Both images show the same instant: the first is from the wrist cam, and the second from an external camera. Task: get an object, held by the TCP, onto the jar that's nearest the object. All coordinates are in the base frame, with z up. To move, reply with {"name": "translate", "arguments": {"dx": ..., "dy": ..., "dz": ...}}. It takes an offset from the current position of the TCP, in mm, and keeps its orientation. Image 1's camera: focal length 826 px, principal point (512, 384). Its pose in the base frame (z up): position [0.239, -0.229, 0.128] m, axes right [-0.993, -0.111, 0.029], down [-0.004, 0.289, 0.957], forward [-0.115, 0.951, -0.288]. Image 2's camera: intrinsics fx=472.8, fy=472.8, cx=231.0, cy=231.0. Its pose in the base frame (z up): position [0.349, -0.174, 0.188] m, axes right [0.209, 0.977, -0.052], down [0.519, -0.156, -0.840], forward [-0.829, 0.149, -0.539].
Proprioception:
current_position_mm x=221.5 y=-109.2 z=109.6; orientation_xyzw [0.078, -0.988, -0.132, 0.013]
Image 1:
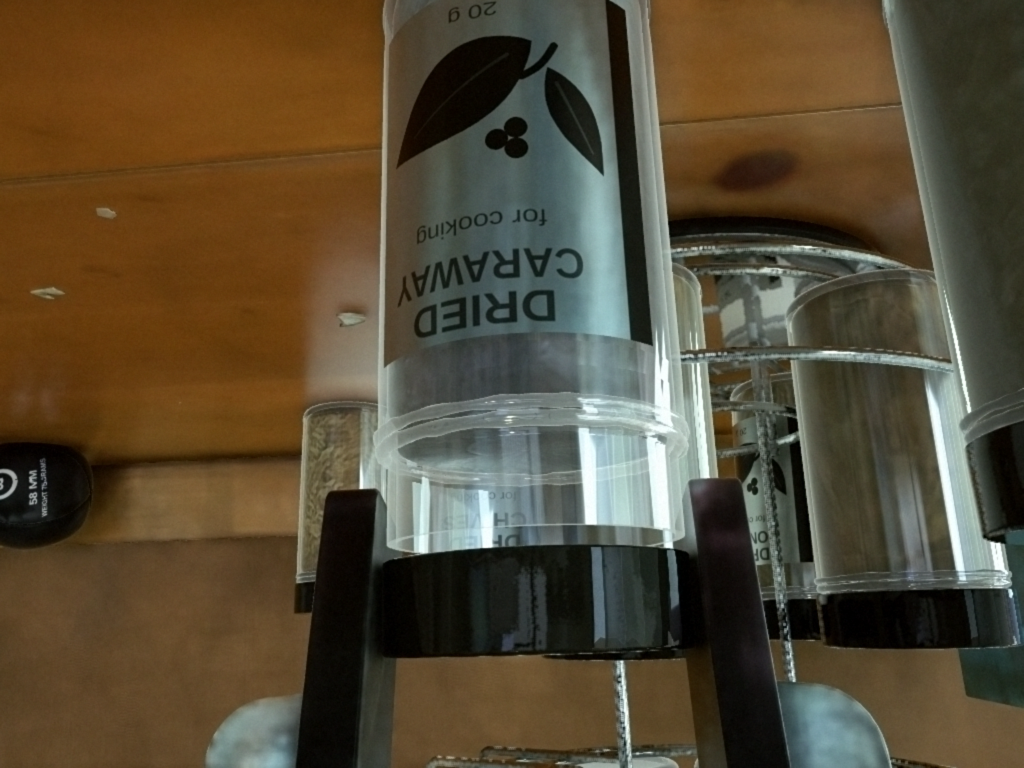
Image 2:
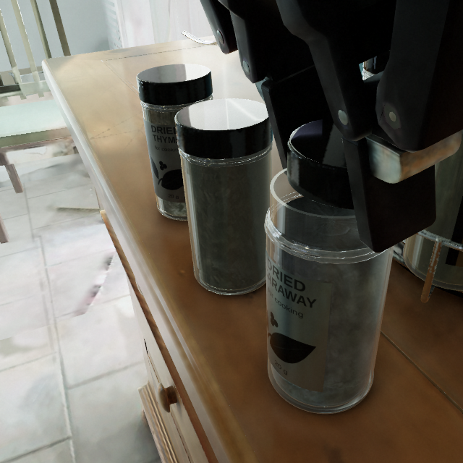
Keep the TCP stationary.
{"name": "translate", "arguments": {"dx": 0.0, "dy": 0.0, "dz": 0.0}}
